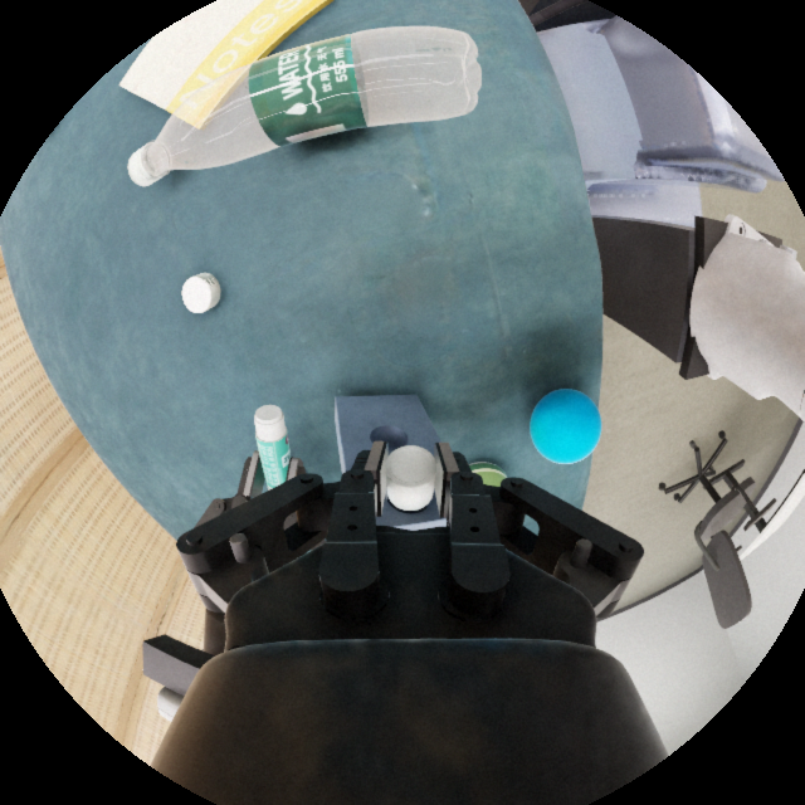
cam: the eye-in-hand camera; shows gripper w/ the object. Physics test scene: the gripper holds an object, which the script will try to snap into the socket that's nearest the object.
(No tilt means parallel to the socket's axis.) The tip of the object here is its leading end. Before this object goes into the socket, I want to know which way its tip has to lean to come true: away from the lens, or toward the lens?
Toward the lens

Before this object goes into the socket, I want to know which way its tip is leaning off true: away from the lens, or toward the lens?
Away from the lens

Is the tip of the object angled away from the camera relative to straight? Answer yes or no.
yes

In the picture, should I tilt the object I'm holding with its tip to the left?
Yes

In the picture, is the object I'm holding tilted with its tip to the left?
No

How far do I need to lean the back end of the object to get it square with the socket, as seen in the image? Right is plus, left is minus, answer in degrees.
6°
